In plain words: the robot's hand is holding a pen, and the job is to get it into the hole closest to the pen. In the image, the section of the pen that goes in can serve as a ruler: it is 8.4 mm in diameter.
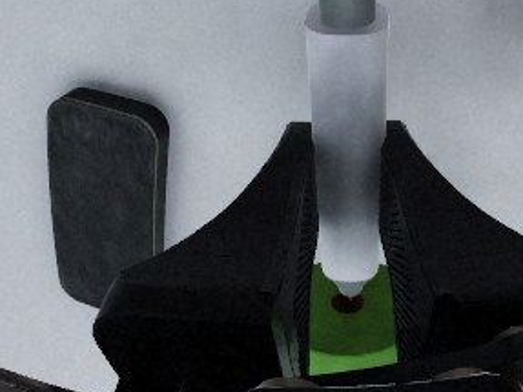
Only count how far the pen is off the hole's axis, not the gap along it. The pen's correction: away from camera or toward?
Away from the camera.
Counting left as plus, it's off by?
-0.9 mm
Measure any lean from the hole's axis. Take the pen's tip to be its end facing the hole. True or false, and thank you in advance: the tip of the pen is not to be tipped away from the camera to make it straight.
True
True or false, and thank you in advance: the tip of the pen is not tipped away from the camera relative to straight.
False
